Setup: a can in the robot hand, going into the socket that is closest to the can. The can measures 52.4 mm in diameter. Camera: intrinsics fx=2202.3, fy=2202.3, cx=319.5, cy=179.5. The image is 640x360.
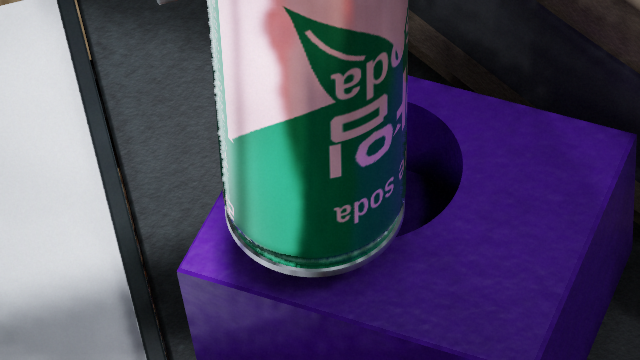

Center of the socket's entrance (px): (370, 167)
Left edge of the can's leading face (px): (225, 215)
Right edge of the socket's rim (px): (462, 155)
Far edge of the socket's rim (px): (360, 97)
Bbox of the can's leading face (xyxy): [225, 142, 404, 278]
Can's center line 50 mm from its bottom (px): (310, 88)
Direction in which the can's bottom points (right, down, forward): [0.02, 0.66, 0.75]
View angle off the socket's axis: 39°
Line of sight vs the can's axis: 40°
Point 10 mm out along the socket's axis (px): (367, 145)
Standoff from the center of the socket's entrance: 11 mm
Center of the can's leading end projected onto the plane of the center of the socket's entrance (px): (318, 231)
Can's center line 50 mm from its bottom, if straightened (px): (298, 94)
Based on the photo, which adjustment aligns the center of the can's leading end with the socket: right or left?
Right
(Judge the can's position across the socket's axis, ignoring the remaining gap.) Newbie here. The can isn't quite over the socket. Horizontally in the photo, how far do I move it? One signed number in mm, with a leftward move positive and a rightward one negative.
-18 mm
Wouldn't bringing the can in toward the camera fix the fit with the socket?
No
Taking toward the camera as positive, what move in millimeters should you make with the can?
-22 mm
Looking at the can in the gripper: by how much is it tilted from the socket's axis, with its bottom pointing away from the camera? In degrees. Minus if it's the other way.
-2
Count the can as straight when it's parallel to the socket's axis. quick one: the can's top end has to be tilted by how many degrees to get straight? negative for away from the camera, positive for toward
+2°
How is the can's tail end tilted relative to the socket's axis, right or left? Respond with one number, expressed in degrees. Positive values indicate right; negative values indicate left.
4
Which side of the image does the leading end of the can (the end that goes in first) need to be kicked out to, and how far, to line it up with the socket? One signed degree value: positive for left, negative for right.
-4°
